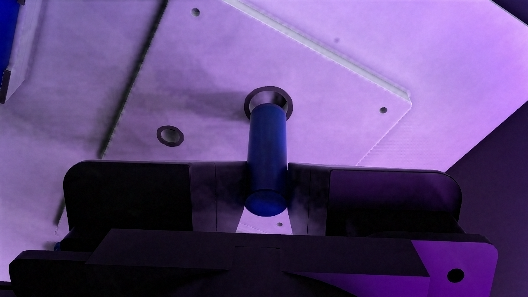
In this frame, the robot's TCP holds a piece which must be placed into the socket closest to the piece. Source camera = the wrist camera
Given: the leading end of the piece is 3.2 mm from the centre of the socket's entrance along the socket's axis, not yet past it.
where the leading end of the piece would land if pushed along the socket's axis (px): [268, 112]
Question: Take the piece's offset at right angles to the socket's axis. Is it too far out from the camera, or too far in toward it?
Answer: Too far out from the camera, 3 mm.
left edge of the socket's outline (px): [248, 106]
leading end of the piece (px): [268, 116]
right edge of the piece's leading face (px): [286, 116]
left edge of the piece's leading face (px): [250, 116]
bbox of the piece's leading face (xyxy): [250, 102, 286, 129]
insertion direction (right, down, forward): [0.02, -0.64, 0.76]
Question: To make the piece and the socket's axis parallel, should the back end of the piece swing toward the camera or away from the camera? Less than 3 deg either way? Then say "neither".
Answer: toward
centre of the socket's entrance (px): [268, 107]
